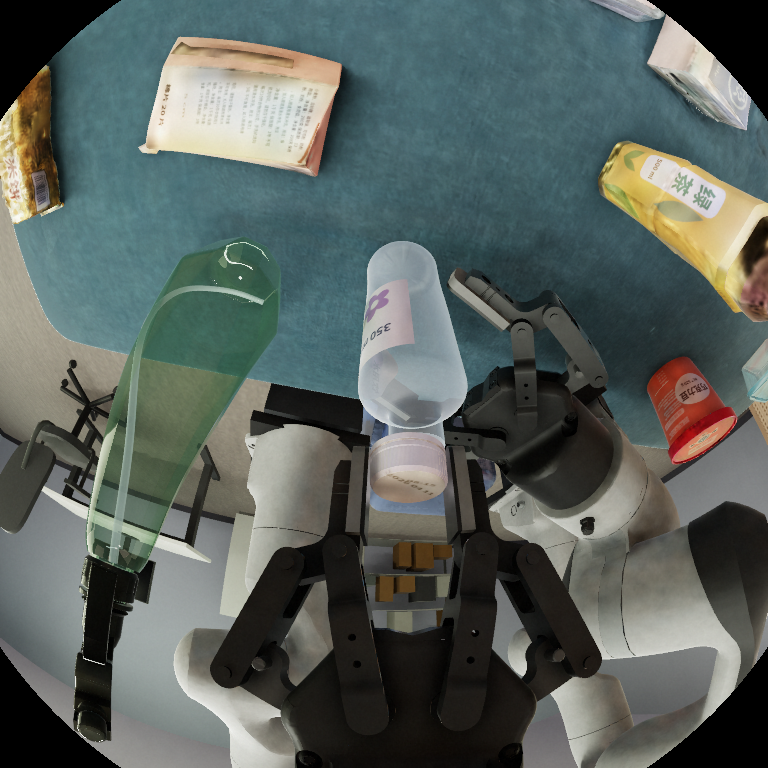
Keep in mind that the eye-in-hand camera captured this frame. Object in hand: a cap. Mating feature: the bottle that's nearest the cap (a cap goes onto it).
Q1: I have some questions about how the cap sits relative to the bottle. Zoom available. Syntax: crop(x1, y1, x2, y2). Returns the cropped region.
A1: crop(330, 380, 460, 510)
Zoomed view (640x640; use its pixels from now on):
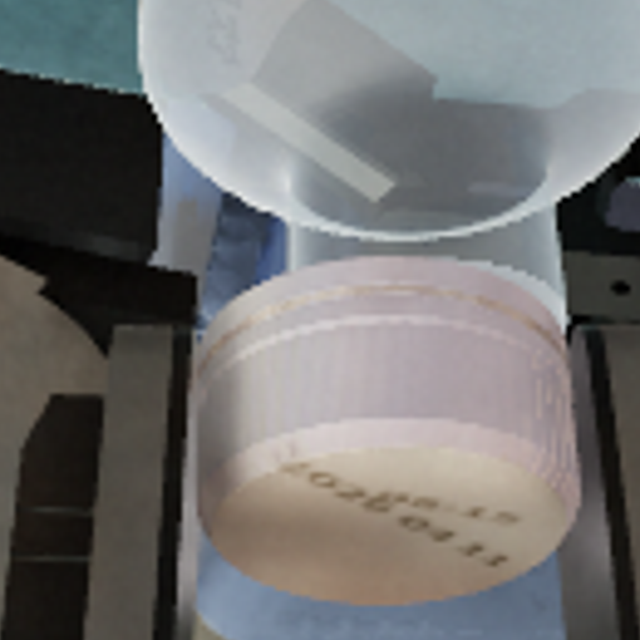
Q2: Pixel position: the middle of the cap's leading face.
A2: (382, 364)
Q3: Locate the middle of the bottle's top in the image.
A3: (429, 331)
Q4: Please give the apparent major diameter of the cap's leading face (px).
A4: 369 px
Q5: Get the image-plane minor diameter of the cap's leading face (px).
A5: 198 px
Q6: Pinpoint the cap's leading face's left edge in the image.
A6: (198, 370)
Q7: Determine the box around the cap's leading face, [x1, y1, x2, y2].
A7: [197, 255, 566, 453]
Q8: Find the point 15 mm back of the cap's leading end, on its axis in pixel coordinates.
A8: (385, 513)
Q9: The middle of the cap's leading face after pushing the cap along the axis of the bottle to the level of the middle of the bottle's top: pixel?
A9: (381, 332)
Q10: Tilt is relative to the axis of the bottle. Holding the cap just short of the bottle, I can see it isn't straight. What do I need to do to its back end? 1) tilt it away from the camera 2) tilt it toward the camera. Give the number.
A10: 1
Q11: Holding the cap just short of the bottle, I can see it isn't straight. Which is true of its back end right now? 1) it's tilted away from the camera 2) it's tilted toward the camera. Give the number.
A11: 2
